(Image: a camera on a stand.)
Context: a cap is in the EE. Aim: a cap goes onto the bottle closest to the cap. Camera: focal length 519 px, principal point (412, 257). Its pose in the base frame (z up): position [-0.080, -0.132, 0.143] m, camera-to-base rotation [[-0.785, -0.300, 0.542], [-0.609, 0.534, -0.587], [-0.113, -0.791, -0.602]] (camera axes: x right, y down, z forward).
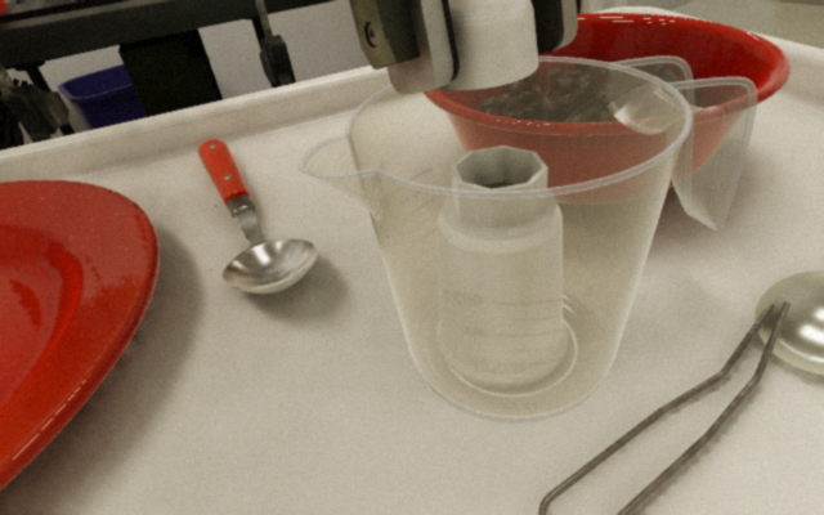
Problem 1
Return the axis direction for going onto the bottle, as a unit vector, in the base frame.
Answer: [0.00, 0.00, -1.00]

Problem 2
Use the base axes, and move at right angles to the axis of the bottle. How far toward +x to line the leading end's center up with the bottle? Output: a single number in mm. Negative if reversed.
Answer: -6.8

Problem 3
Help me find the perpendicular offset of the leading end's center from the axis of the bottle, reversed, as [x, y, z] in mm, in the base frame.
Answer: [-6.8, 0.0, 0.0]

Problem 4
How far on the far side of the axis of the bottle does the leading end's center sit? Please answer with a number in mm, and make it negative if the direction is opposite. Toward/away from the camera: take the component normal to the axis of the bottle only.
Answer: 3.7
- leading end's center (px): (472, 67)
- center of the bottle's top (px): (497, 167)
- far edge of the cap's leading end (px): (473, 48)
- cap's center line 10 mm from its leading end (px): (471, 24)
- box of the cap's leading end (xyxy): [408, 48, 538, 90]
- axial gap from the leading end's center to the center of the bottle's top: 26.3 mm
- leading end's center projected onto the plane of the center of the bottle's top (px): (476, 161)
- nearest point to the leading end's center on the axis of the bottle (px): (496, 70)
